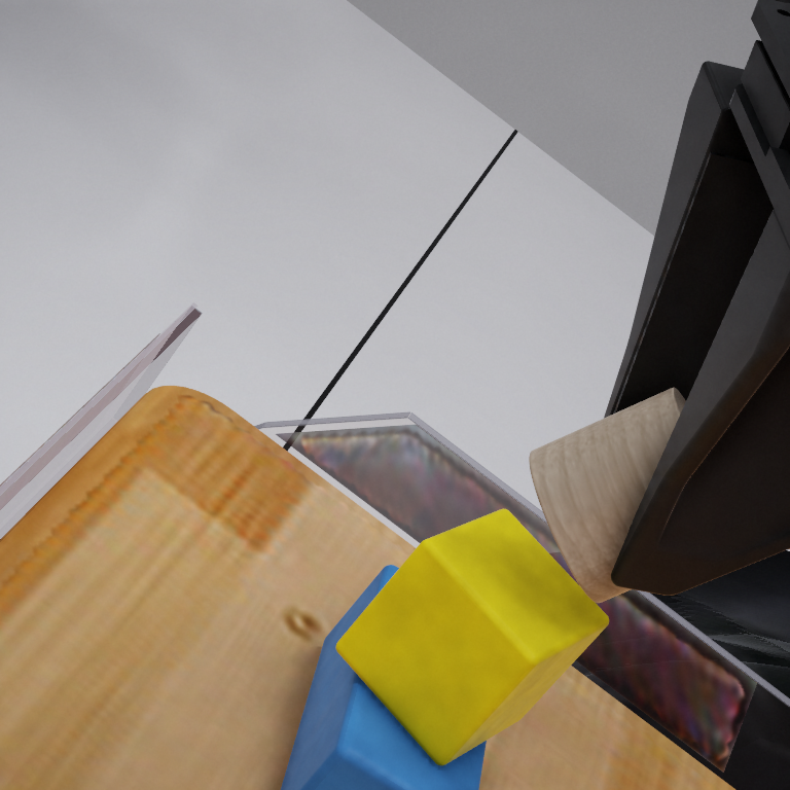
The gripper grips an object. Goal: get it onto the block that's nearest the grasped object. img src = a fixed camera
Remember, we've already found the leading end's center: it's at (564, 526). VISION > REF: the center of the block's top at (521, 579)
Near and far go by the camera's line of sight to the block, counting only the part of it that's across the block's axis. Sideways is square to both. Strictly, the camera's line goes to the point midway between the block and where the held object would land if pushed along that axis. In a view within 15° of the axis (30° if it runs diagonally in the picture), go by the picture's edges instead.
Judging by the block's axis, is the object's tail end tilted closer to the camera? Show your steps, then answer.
If it were straight, the object would be seen about 64° from end-on
It's seen about 80° from end-on
Its tail end leans 80 - 64 = 16° farther from the camera, so its leading end points closer to the camera
Answer: No
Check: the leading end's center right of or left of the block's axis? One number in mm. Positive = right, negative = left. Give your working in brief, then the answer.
Leading end at (564, 526), block at (521, 579)
Gap along the axis ≈ 14.0 mm
Pushed straight on, it lands at (520, 576)
Its miss has a component of 2.1 px left
Scale that way ≈ 5.37 px/mm
Offset = 2.1 / 5.37 = 0.4 mm
Answer: -0.4
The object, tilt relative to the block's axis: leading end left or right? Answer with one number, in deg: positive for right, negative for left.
-25
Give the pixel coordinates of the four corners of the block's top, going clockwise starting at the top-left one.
(422, 537), (506, 504), (615, 619), (537, 662)
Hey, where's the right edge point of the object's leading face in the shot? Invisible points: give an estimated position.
(599, 602)
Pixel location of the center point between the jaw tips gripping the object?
(629, 529)
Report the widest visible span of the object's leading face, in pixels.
167
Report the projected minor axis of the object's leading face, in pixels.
29
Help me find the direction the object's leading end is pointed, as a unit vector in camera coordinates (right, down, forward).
[-0.89, 0.41, 0.22]
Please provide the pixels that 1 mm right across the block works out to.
5.4
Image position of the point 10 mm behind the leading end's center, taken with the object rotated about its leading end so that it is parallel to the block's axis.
(597, 490)
